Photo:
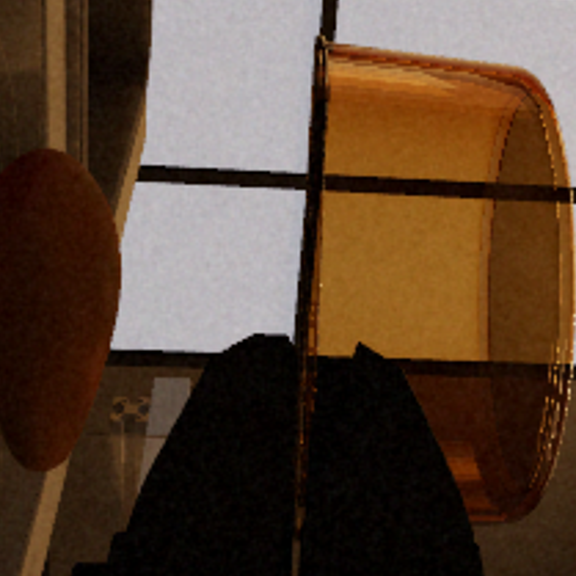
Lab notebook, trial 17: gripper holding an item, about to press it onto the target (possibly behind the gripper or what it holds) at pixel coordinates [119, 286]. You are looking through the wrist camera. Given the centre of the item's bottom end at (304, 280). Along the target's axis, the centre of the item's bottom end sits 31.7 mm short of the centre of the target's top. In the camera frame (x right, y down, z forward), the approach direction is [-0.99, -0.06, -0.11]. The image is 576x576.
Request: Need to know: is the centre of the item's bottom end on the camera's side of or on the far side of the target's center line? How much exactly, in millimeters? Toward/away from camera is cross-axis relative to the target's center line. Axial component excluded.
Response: Can't tell exactly from this view: somewhere between 5.0 mm to the camera's side and 16.0 mm to the far side. I'd look again from closer, or from another side.
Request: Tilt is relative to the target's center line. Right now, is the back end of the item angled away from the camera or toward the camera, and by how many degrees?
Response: Toward the camera, 4 degrees
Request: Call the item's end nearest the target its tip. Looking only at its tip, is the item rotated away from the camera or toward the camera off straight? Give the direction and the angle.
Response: Away from the camera, 4°
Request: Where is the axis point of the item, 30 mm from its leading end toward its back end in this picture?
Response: (476, 287)
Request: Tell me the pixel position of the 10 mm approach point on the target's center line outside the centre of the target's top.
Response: (177, 289)
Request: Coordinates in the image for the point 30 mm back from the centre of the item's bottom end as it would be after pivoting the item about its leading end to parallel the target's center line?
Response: (473, 287)
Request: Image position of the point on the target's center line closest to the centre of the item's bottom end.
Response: (302, 294)
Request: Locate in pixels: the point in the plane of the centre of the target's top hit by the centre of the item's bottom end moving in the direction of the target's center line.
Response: (118, 273)
